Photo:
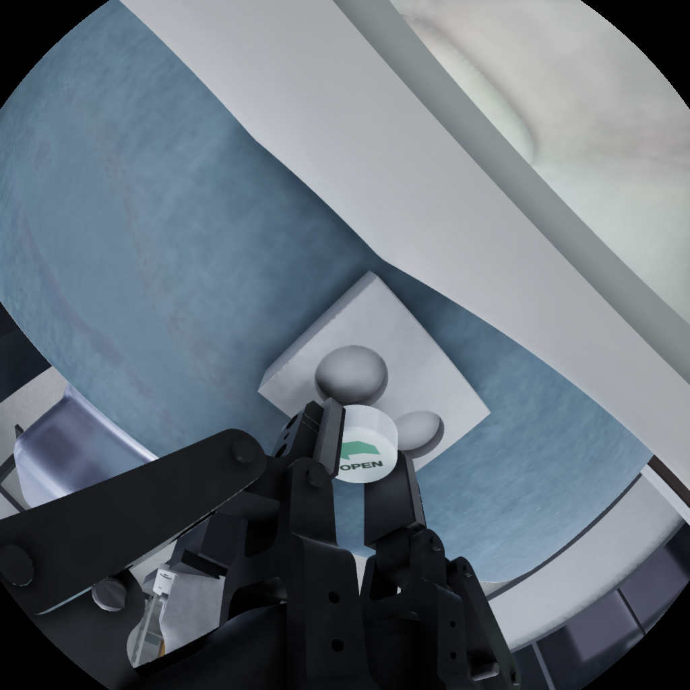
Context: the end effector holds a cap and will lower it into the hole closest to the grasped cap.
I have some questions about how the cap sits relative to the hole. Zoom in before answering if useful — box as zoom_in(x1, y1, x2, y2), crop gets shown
zoom_in(250, 270, 470, 490)
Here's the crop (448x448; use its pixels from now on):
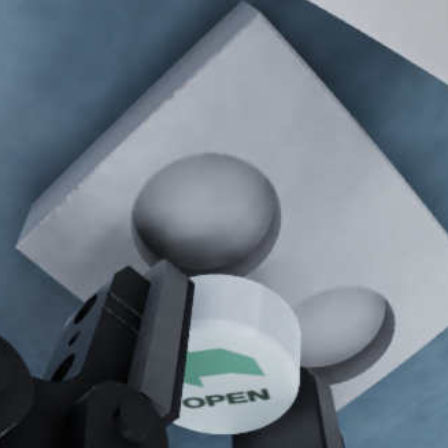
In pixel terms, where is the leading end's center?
x=221, y=336
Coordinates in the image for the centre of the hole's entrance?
x=206, y=224
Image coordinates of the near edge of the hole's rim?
x=193, y=154
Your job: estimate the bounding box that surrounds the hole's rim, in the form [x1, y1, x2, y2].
[130, 152, 281, 287]
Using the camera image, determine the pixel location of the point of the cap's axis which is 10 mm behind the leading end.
x=216, y=371
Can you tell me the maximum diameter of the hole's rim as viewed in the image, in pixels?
151 px
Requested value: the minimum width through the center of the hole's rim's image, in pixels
133 px
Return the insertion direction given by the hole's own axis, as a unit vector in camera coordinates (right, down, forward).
[-0.07, -0.35, 0.93]
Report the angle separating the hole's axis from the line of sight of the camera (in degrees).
28°
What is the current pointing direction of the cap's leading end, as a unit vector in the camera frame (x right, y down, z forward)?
[0.14, -0.42, 0.90]
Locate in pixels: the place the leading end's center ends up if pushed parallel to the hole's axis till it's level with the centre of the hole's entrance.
x=209, y=267
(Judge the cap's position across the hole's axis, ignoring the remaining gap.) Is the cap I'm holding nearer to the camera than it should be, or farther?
It's farther than it should be.
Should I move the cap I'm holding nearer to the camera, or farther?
I should move it nearer.
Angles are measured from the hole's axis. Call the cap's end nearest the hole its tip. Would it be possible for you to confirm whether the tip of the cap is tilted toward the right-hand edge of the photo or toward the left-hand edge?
It is tilted toward the right-hand edge.
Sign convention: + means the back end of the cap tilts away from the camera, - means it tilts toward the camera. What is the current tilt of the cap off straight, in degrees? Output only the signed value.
+2
